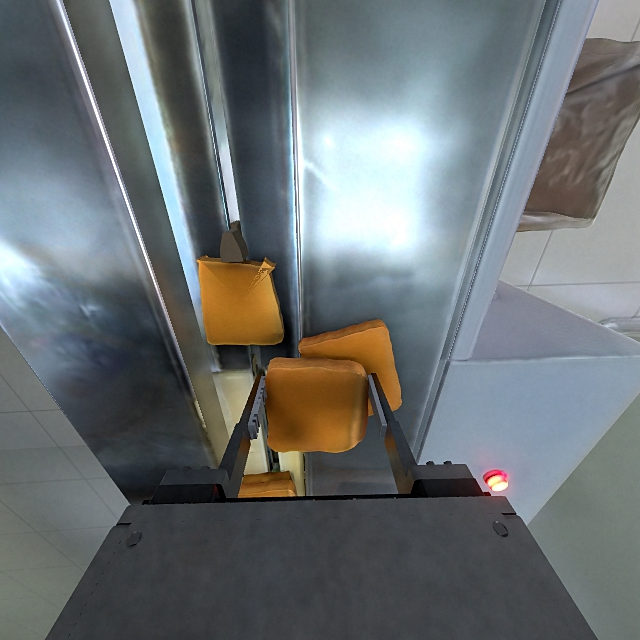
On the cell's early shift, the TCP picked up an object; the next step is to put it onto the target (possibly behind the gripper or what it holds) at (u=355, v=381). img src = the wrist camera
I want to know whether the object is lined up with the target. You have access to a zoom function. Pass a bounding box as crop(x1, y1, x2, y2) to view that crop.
crop(160, 250, 490, 580)
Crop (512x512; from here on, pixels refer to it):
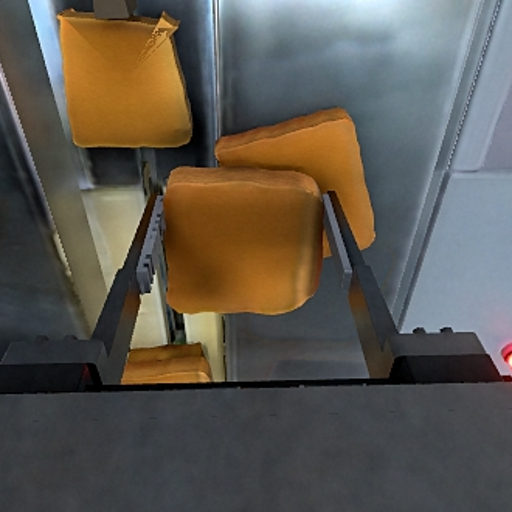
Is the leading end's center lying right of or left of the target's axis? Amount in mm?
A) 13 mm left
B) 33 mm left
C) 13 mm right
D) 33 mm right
B
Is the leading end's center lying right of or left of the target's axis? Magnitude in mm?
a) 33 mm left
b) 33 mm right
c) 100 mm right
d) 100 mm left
a
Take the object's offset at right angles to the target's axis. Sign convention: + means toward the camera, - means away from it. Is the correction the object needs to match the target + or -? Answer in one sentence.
The correction is +.
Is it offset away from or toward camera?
Away
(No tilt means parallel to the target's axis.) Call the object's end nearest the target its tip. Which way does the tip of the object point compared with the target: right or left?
Right
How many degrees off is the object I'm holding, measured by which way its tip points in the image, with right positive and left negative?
2°
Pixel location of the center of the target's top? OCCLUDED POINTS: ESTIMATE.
(303, 204)
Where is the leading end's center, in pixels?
(243, 236)
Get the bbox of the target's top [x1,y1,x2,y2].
[211, 114, 378, 274]
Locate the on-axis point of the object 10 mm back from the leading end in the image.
(244, 251)
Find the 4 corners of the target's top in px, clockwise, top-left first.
(211, 152), (357, 114), (378, 246), (260, 274)
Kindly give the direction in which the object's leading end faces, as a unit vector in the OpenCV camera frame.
[-0.02, -0.48, 0.88]
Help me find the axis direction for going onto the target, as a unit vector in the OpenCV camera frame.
[-0.05, -0.47, 0.88]
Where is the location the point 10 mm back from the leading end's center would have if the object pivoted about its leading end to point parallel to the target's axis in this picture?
(244, 251)
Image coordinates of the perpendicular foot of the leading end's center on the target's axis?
(305, 211)
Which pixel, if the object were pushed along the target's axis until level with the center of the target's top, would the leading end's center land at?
(243, 228)
